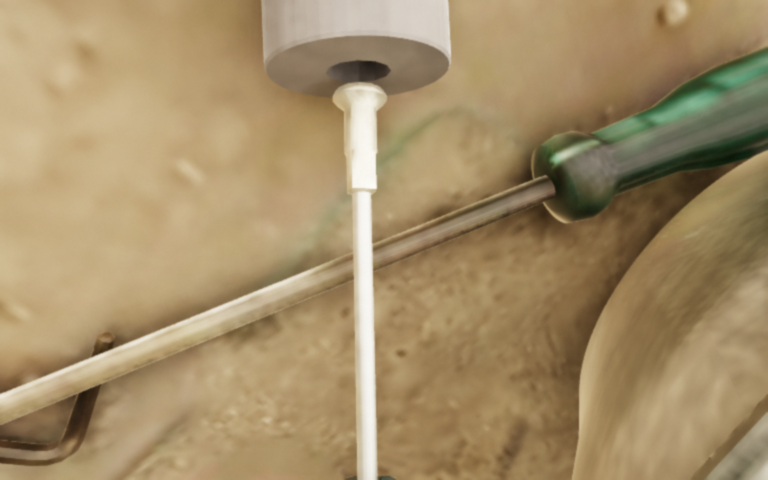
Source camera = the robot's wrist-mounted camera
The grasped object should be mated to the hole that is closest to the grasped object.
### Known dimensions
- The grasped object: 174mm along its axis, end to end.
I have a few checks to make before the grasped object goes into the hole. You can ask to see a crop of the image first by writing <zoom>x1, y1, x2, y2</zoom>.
<zoom>250, 0, 500, 250</zoom>
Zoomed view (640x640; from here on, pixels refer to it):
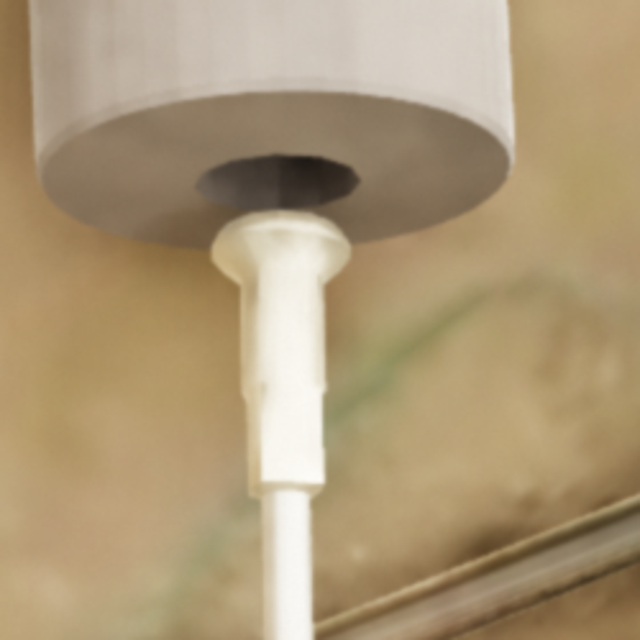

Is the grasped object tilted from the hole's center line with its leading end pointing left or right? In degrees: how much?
right, 1°

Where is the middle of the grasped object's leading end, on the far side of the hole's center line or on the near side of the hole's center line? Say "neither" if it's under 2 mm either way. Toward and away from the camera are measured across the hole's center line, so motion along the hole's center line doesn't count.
far side
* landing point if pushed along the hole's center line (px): (279, 204)
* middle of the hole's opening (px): (277, 184)
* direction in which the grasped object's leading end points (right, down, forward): [-0.03, -0.99, 0.15]

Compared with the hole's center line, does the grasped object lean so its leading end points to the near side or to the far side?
far side

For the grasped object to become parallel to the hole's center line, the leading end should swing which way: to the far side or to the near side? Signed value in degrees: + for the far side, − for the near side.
-6
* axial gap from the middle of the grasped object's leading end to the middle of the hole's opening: 1.3 mm

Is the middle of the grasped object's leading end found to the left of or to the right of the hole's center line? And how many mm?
0.0 mm
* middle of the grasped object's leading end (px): (280, 224)
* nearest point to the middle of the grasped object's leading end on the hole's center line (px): (278, 204)
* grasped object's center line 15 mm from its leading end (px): (284, 442)
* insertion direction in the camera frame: [-0.05, -1.00, 0.04]
